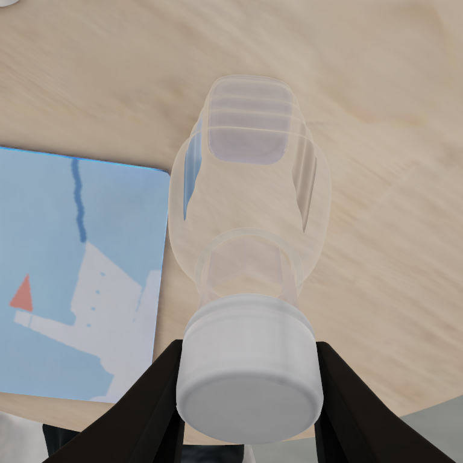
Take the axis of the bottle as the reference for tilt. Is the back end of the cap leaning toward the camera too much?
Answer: No

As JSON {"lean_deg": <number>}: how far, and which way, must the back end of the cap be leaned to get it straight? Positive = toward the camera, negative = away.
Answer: {"lean_deg": 11}

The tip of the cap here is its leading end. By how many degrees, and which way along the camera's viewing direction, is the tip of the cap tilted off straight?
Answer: 11° toward the camera

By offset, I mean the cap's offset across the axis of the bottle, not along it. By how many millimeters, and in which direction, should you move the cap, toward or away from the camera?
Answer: 2 mm toward the camera

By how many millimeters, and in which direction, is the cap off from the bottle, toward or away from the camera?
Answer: 2 mm away from the camera
